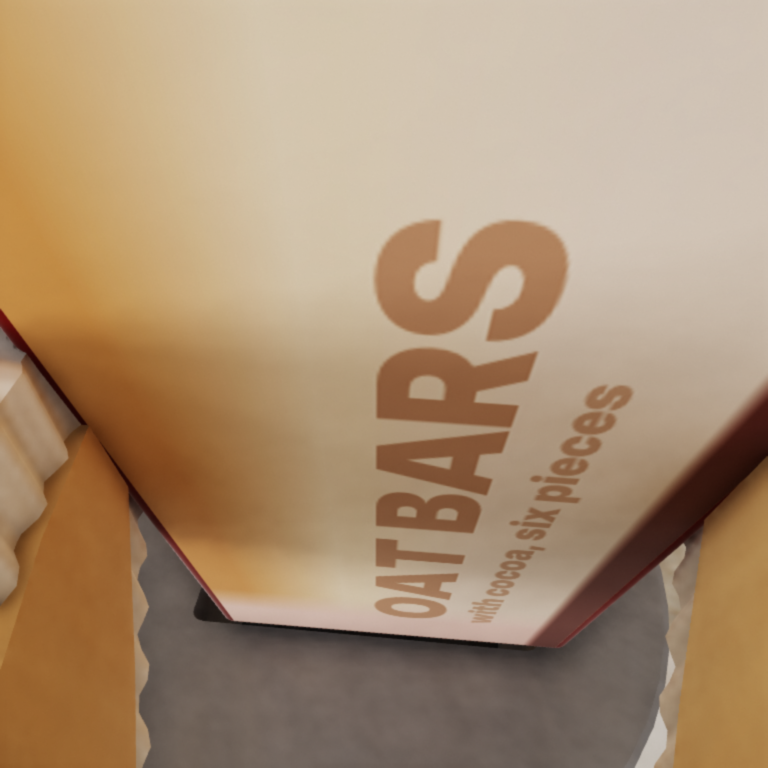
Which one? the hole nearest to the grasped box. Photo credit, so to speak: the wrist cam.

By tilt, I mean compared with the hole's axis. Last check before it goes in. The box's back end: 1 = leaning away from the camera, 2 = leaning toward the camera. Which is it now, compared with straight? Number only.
2
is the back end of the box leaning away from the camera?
no
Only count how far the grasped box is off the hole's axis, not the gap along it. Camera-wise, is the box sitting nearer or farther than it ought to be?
nearer
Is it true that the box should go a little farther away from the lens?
Yes
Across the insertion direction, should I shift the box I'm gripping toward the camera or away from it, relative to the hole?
I should shift it away from the camera.
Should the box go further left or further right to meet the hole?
left
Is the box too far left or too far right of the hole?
right
